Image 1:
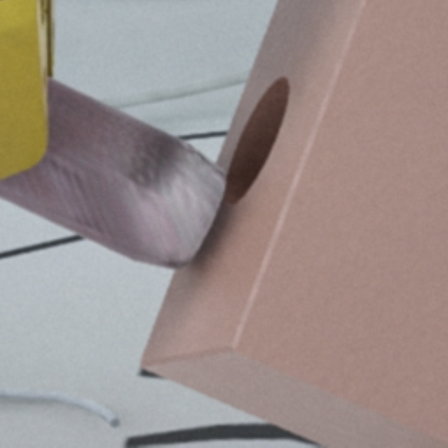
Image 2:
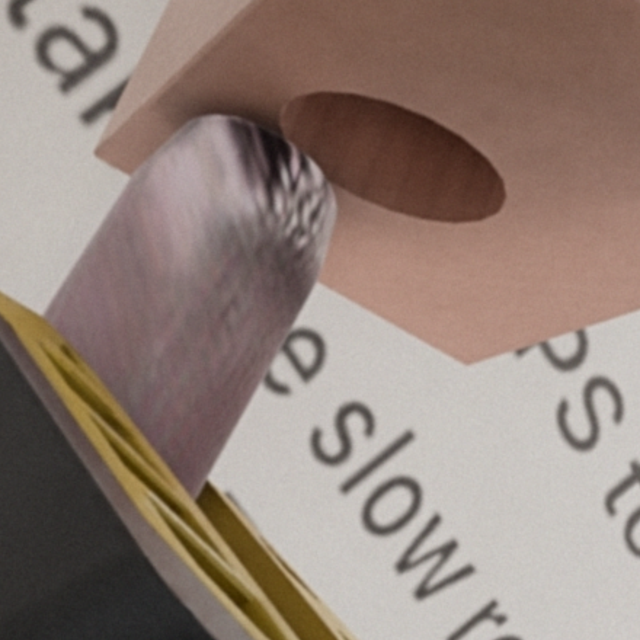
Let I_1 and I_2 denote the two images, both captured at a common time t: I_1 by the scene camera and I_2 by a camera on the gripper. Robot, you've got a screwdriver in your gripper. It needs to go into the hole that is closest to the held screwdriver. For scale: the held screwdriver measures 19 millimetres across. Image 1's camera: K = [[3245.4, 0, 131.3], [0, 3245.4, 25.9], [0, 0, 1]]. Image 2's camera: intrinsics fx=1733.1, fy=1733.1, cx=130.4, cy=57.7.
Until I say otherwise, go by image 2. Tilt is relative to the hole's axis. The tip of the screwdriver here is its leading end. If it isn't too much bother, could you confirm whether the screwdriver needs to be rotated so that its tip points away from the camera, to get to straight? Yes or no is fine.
No

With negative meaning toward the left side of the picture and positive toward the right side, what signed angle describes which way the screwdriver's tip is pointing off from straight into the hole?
+6°

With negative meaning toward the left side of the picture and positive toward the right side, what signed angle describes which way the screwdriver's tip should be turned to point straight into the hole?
-6°

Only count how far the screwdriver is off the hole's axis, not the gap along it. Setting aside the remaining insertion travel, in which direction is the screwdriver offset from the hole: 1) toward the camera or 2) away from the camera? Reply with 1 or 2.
2

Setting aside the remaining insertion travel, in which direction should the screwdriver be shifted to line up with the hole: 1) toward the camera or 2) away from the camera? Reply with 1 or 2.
1

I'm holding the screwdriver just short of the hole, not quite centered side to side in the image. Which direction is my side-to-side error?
Leftward.

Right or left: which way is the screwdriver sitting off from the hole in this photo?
left

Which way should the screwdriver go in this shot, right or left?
It should go right.
